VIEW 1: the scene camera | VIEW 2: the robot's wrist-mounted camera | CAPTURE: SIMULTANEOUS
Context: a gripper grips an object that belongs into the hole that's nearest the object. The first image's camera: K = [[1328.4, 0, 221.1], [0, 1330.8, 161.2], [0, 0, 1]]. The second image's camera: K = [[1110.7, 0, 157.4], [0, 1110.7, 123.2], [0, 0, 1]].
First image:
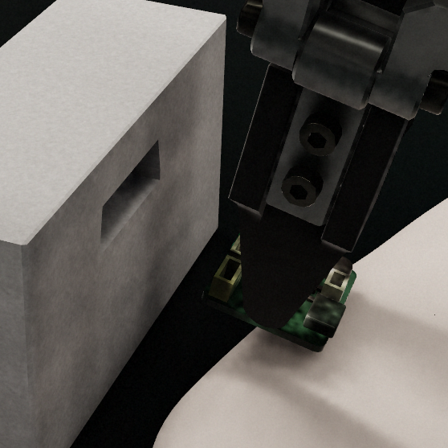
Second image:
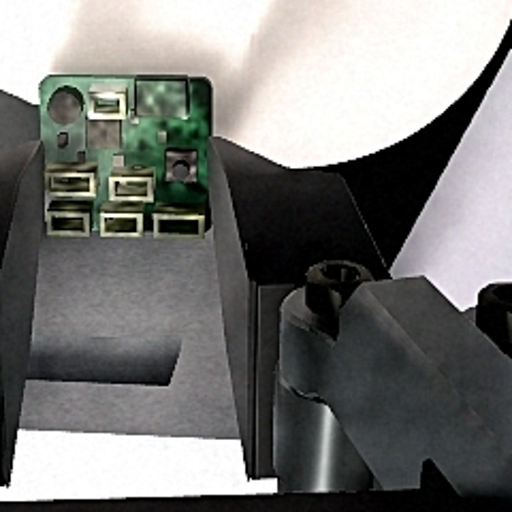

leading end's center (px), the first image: (225, 252)
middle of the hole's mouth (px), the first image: (131, 194)
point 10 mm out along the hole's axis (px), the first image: (181, 205)
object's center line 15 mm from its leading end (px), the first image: (302, 285)
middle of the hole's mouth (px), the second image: (85, 358)
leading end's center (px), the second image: (127, 235)
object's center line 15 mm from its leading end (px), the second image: (125, 136)
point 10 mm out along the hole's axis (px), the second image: (81, 308)
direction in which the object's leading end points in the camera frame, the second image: [0.01, 0.94, 0.33]
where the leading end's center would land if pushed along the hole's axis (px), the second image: (133, 346)
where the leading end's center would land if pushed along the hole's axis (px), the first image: (116, 226)

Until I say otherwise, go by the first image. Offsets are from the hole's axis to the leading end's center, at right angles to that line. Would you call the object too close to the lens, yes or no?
Yes

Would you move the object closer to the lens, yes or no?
No

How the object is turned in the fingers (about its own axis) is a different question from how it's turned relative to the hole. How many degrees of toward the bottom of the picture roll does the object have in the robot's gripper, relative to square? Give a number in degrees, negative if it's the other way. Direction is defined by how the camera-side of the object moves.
-6.7

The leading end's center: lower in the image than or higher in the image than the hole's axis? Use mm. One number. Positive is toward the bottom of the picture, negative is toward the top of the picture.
6

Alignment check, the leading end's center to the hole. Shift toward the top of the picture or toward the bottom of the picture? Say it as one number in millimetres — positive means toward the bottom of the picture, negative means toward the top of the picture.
-6

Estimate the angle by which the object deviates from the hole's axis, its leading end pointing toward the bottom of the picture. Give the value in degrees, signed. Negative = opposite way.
-10.0

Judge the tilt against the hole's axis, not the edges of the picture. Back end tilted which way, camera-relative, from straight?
Away from the camera.

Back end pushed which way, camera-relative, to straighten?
Toward the camera.

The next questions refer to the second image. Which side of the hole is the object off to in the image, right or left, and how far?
Right, 7 mm

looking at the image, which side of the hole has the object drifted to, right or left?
right
